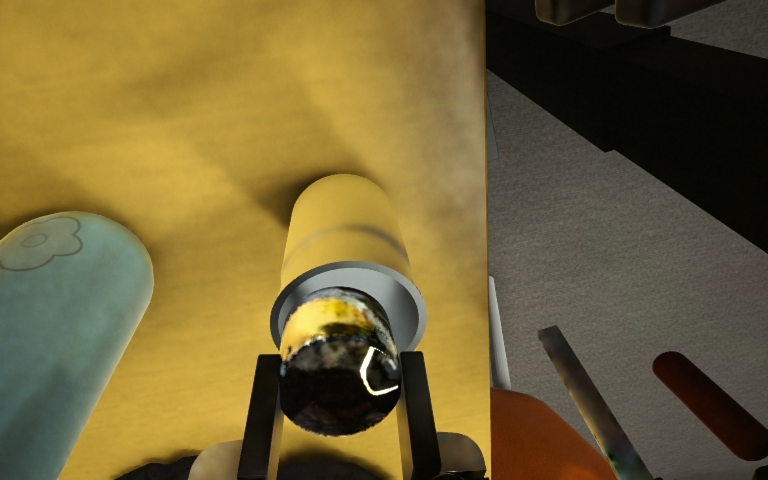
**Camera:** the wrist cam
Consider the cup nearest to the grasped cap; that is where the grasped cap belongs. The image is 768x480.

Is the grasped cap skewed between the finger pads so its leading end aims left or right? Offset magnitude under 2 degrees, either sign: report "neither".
left
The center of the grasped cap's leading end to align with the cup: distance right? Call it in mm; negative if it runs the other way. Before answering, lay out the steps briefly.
Leading end at (337, 332), cup at (349, 323)
Gap along the axis ≈ 7.7 mm
Pushed straight in, it lands at (336, 317)
Its miss has a component of 12.6 px left
Scale that way ≈ 2.73 px/mm
Offset = 12.6 / 2.73 = 4.6 mm
So: 4.6
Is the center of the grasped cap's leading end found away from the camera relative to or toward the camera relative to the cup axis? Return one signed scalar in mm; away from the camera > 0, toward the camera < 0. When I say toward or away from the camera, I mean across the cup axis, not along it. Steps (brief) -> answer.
Leading end at (337, 332), cup at (349, 323)
Gap along the axis ≈ 7.7 mm
Pushed straight in, it lands at (336, 317)
Its miss has a component of 6.5 px toward the camera
Scale that way ≈ 2.06 px/mm
Offset = 6.5 / 2.06 = 3.2 mm
So: -3.2
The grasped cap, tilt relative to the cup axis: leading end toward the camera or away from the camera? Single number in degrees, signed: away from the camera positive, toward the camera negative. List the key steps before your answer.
If it were straight, the grasped cap would be seen about 43° from end-on
It's seen about 34° from end-on
Its rear end leans 43 - 34 = 9° toward the camera, so its leading end points away from the camera
So: 9
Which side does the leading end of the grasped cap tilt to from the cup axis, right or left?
left
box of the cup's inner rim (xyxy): [278, 266, 418, 372]
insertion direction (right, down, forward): [-0.10, -0.52, 0.85]
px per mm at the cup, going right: 2.7
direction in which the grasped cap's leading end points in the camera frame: [-0.13, -0.39, 0.91]
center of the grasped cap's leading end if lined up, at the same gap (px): (350, 338)
